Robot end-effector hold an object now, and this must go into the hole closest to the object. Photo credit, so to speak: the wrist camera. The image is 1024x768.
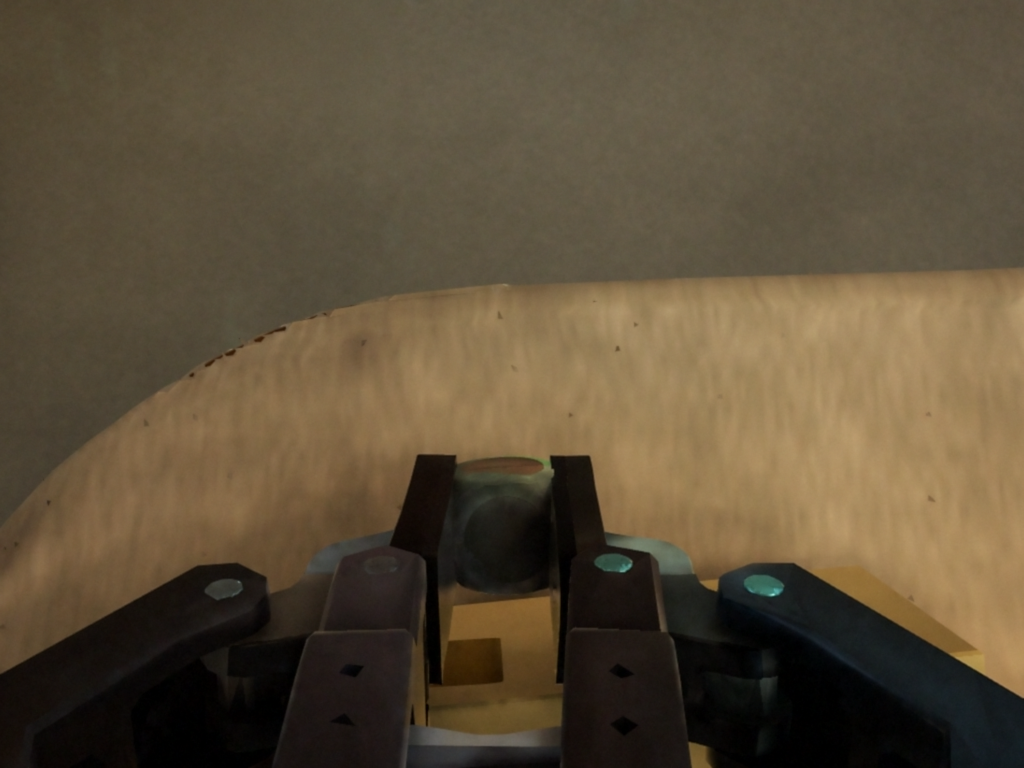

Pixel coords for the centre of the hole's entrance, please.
(437, 662)
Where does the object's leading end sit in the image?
(510, 577)
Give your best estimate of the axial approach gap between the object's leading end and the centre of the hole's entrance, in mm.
14.3 mm
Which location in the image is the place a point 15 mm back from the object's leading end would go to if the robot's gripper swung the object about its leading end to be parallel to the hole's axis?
(501, 488)
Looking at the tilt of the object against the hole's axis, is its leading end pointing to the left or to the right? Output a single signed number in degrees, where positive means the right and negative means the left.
0
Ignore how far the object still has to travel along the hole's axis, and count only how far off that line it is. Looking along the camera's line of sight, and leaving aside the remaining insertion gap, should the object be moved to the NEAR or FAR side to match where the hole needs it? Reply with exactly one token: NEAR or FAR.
FAR
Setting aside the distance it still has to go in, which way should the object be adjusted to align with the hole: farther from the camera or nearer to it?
Farther
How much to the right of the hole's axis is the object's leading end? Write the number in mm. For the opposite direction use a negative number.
13.6
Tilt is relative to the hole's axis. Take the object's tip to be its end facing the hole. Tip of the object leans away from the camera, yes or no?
Yes
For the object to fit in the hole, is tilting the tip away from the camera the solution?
No
